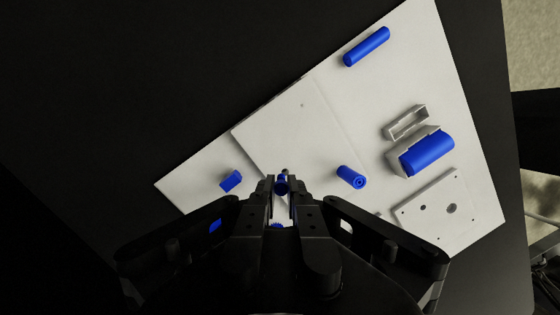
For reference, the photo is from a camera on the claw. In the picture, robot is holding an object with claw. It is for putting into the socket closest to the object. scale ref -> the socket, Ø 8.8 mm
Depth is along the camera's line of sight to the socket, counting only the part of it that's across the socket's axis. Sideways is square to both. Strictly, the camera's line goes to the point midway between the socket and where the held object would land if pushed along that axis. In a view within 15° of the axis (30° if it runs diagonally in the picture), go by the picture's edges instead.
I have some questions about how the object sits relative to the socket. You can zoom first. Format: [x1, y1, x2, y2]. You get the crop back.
[230, 110, 330, 210]
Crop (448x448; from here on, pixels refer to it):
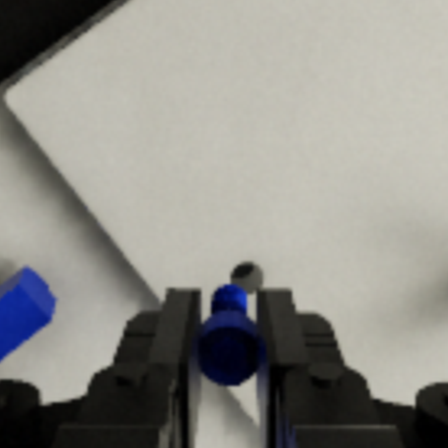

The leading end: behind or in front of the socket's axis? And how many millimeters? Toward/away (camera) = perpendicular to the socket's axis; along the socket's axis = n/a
8.0 mm in front

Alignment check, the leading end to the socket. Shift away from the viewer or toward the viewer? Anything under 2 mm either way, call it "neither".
away
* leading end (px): (229,300)
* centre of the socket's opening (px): (247,278)
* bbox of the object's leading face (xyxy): [211, 283, 247, 317]
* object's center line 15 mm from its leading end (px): (228,327)
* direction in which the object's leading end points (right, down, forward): [0.01, -0.27, 0.96]
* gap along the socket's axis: 29.4 mm
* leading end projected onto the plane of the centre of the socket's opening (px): (214,262)
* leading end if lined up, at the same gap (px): (267,319)
